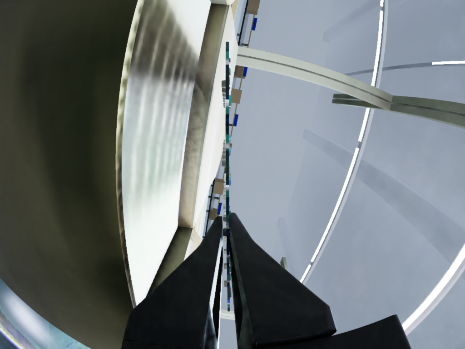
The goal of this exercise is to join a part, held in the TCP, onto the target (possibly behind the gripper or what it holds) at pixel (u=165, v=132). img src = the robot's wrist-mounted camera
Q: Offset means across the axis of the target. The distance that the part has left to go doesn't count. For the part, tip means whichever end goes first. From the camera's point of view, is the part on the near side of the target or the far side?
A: The far side.
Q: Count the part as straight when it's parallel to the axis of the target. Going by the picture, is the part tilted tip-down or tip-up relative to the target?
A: tip-down
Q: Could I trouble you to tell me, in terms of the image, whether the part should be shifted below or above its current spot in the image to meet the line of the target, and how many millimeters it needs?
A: Above, 20 mm
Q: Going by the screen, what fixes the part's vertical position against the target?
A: Bring it higher
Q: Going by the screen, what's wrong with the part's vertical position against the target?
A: It's low
